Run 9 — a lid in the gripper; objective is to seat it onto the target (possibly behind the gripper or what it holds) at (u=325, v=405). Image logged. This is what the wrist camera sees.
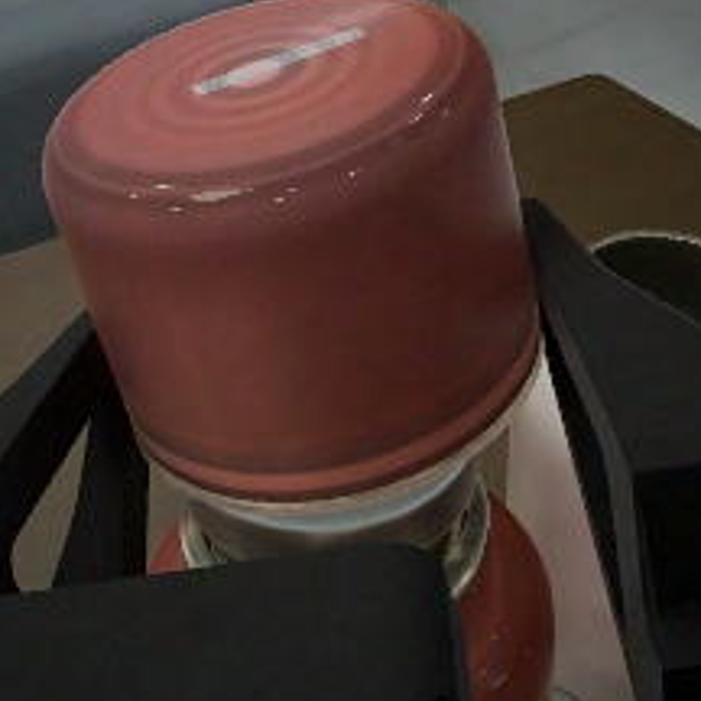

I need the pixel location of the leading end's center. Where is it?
[333, 359]
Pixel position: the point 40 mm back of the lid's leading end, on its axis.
[270, 132]
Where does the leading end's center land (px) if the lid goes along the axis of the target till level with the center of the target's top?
[338, 445]
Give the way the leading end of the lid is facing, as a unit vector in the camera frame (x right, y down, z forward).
[0.22, 0.83, 0.52]
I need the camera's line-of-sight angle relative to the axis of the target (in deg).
48°
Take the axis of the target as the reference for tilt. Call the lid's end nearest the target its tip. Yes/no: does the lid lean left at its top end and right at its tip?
yes
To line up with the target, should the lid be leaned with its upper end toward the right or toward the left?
Its upper end should be leaned toward the right.
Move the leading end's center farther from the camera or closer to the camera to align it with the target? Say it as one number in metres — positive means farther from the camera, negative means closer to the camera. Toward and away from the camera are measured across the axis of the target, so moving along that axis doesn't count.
0.010
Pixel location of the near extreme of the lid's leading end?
[343, 511]
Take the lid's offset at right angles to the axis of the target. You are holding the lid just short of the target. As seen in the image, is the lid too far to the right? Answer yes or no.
Yes
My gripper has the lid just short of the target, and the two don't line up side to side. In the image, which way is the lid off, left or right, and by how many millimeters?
Right, 2 mm
